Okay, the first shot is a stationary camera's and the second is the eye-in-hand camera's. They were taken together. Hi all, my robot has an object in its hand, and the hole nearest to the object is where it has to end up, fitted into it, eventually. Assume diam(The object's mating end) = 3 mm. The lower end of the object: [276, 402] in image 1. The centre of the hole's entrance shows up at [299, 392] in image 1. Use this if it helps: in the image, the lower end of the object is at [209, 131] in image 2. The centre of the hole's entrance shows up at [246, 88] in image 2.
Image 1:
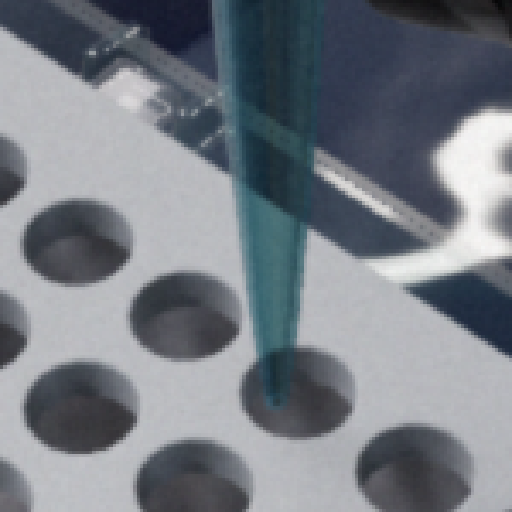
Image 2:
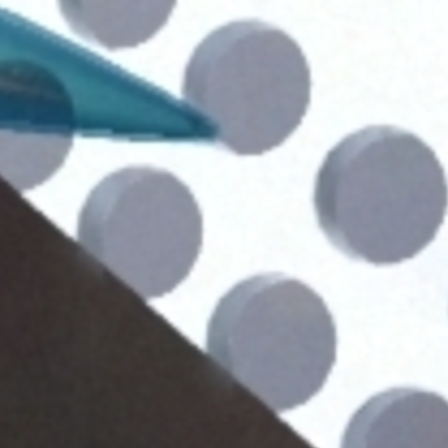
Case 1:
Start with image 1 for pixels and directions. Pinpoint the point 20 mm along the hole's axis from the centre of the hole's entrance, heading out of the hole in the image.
[296, 191]
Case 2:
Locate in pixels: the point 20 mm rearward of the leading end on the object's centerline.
[272, 200]
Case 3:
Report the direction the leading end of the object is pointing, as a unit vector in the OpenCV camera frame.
[0.05, 0.52, 0.85]
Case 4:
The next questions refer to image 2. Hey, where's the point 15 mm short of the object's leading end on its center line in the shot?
[108, 102]
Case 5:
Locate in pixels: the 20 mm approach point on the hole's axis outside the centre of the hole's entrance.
[113, 42]
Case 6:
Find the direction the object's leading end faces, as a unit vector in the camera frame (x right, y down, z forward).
[0.37, 0.13, 0.92]
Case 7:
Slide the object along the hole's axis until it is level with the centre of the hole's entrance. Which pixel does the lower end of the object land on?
[223, 136]
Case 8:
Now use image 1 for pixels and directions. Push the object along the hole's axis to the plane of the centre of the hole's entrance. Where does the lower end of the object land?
[277, 423]
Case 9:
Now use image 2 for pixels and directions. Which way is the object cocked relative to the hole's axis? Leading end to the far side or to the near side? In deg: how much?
Far side, 0.4 degrees
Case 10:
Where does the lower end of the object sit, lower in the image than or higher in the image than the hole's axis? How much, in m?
Lower, 0.003 m
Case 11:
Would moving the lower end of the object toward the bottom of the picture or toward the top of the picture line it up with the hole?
Up
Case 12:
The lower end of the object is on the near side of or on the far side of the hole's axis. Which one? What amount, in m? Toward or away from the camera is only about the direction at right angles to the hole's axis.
0.000 m
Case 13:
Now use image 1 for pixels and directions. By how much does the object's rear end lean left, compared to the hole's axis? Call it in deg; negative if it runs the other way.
-0.3
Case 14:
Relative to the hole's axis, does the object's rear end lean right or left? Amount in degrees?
Right, 0.3 degrees
